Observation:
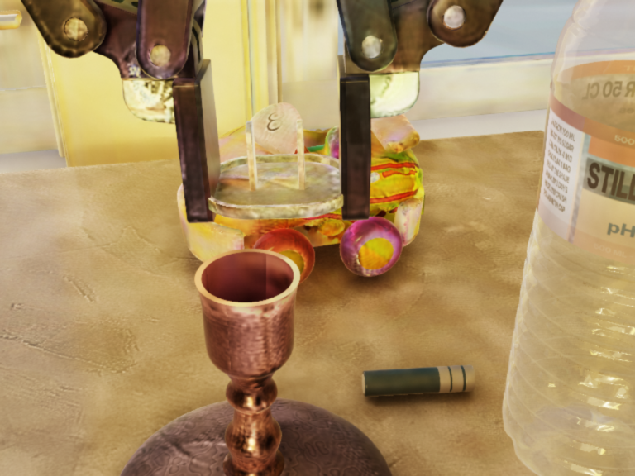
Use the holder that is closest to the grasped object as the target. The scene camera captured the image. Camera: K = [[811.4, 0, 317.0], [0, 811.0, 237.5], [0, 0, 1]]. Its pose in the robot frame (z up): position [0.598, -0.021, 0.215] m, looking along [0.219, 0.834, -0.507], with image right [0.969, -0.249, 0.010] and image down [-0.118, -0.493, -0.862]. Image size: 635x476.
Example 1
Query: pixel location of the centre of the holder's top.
[247, 275]
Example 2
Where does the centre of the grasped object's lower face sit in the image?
[278, 190]
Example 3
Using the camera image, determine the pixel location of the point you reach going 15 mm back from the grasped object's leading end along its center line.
[275, 136]
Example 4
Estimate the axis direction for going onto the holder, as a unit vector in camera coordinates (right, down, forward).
[-0.01, 0.86, 0.51]
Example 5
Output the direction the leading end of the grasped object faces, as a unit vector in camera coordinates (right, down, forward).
[0.03, 0.88, 0.47]
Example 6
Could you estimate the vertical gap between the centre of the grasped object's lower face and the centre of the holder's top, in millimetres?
28.0 mm
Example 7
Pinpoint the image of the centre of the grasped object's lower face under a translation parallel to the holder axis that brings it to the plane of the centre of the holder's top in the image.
[279, 280]
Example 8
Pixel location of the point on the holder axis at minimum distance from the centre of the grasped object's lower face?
[244, 186]
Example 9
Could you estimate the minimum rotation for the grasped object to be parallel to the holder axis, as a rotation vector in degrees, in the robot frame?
[3, 2, 0]
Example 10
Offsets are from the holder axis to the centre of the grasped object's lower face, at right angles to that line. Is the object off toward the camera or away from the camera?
toward the camera
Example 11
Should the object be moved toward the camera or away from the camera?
away from the camera
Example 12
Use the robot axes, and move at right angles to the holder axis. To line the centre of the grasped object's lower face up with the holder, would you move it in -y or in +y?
+y
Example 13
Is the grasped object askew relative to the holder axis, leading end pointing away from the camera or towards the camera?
Towards
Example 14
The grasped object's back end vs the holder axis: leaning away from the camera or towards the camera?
Away
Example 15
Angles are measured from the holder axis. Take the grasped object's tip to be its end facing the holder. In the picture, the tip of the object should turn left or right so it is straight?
left
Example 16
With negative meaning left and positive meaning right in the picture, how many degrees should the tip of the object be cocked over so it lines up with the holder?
-2°
